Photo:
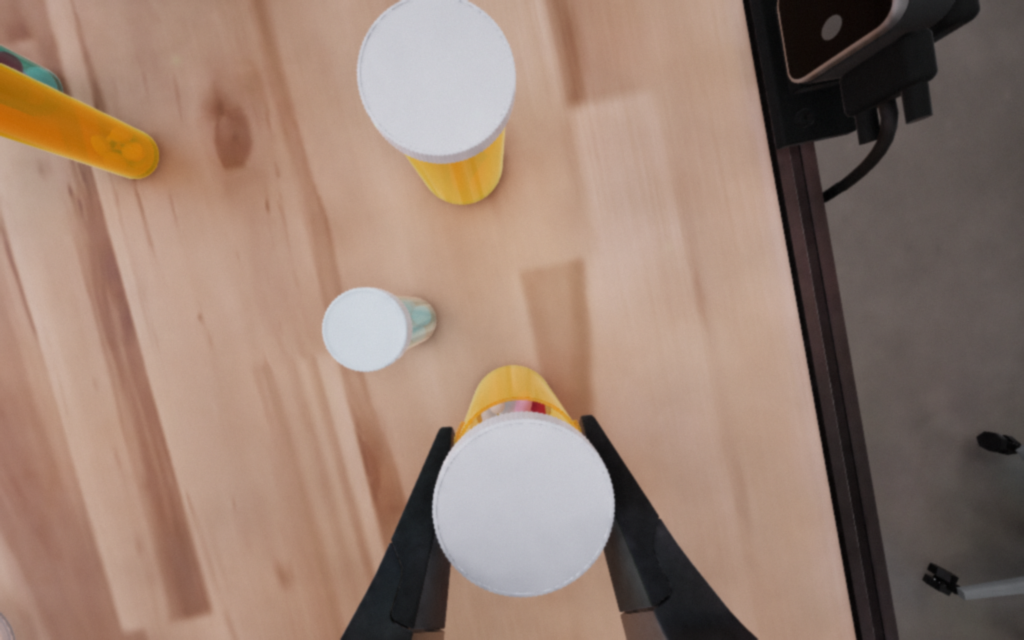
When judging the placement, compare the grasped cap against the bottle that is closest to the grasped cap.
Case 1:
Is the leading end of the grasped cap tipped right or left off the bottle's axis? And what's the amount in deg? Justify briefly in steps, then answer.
Leading end at x=522, y=496
10 mm back along its center line: x=525, y=518
If it were straight, that would be at x=525, y=518
The difference has a component of 0.3 px right
At about 4.2 px/mm, that's 0.3 / 4.2 = 0.1 mm
Its tail end leans asin(0.1 / 10) = 1° that way, so its leading end points left
Answer: 1° left
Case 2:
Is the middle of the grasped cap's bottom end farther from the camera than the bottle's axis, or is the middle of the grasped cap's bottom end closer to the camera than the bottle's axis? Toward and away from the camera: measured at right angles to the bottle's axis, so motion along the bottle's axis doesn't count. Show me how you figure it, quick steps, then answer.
Leading end at x=522, y=496, bottle at x=520, y=463
Gap along the axis ≈ 15.4 mm
Pushed straight on, it lands at x=519, y=469
Its miss has a component of 5.9 px farther from the camera
Scale that way ≈ 3.17 px/mm
Offset = 5.9 / 3.17 = 1.9 mm
Answer: Farther
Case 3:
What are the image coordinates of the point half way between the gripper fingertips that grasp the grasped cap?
x=516, y=427
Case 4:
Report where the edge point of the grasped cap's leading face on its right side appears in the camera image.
x=607, y=484
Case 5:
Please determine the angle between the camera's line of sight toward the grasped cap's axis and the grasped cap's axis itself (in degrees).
29
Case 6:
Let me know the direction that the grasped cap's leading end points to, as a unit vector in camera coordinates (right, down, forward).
[-0.04, -0.04, 1.00]
